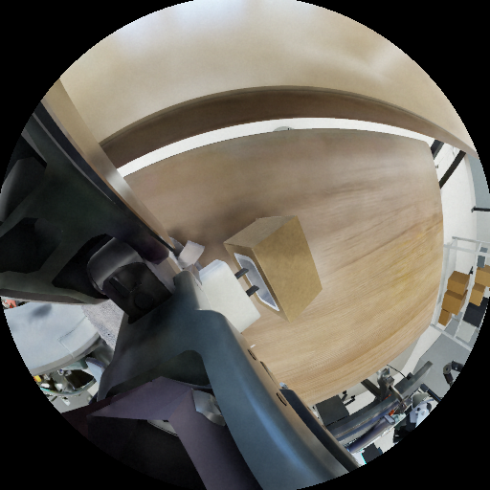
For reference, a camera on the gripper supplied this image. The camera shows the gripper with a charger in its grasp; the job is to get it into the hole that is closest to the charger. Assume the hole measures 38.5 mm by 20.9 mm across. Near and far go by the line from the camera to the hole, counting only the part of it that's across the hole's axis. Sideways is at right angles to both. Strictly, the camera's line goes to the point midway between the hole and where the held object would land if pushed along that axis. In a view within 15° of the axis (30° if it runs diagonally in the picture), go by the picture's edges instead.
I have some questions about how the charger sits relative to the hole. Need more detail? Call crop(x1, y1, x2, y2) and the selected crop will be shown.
crop(190, 210, 340, 360)
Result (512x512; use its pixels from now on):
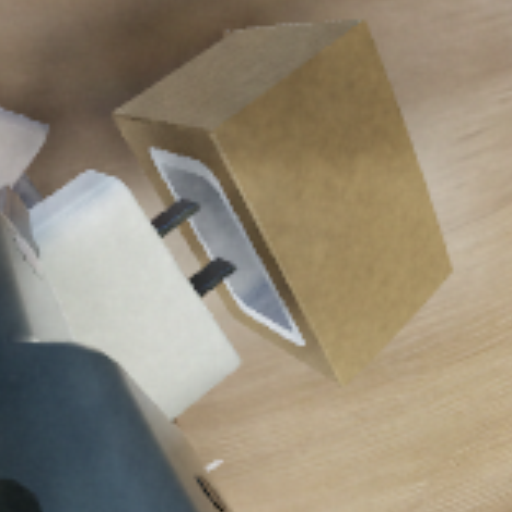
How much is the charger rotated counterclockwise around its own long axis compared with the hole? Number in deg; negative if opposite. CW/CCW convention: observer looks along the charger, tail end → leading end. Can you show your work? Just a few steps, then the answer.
Across its leading end, its midline runs from (189, 199) to (229, 265)
Matched to the hole, that would run from (190, 200) to (227, 264)
So it's rolled about 5° counterclockwise
=> +5
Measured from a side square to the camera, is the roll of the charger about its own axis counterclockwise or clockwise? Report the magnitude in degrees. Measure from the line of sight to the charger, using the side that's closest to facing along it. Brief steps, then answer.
Across its leading end, its midline runs from (189, 199) to (229, 265)
Square to the camera, that would run from (183, 200) to (236, 266)
So it's rolled about 25° clockwise
=> Clockwise, 25°
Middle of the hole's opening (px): (227, 250)
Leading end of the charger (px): (209, 233)
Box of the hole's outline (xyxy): [157, 161, 297, 336]
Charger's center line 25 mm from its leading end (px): (86, 326)
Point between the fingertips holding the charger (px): (35, 332)
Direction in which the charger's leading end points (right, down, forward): [0.77, -0.54, 0.34]
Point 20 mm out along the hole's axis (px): (145, 315)
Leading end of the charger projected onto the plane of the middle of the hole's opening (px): (232, 215)
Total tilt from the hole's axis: 1°
